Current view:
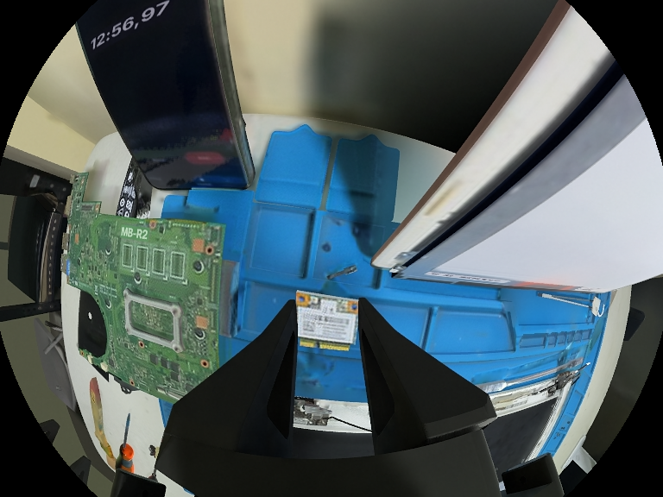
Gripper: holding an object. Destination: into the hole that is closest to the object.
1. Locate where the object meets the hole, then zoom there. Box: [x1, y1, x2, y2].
[140, 110, 520, 490]
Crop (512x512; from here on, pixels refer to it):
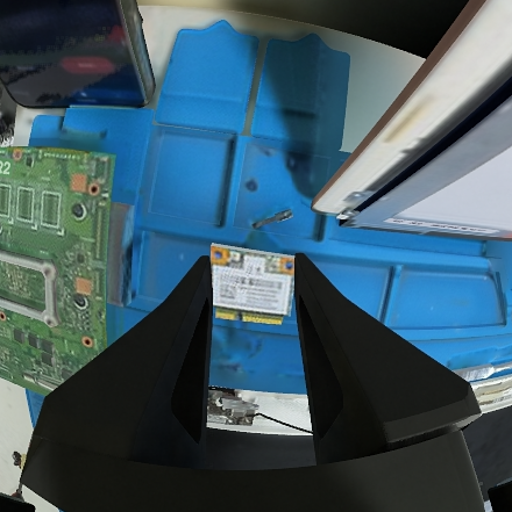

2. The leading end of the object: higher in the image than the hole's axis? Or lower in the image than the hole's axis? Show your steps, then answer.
Leading end at [251, 284], hole at [265, 287]
Gap along the axis ≈ 11.4 mm
Pushed straight in, it lands at [251, 277]
Its miss has a component of 9.9 px up in the image
Scale that way ≈ 2.32 px/mm
Offset = 9.9 / 2.32 = 4.3 mm
=> Higher

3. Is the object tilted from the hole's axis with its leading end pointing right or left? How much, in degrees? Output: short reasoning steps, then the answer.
Leading end at [251, 284]
10 mm back along its center line: [251, 296]
If it were straight, that would be at [251, 291]
The difference has a component of 0.2 px right
At about 2.9 px/mm, that's 0.2 / 2.9 = 0.1 mm
Its back end leans asin(0.1 / 10) = 1° that way, so its leading end points left
=> Left, 1°
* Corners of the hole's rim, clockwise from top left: [142, 230], [393, 266], [380, 329], [135, 297]
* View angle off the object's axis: 25°
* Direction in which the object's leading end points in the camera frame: [-0.02, -0.13, 0.99]
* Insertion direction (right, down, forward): [-0.01, 0.05, 1.00]
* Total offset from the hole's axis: 7.2 mm
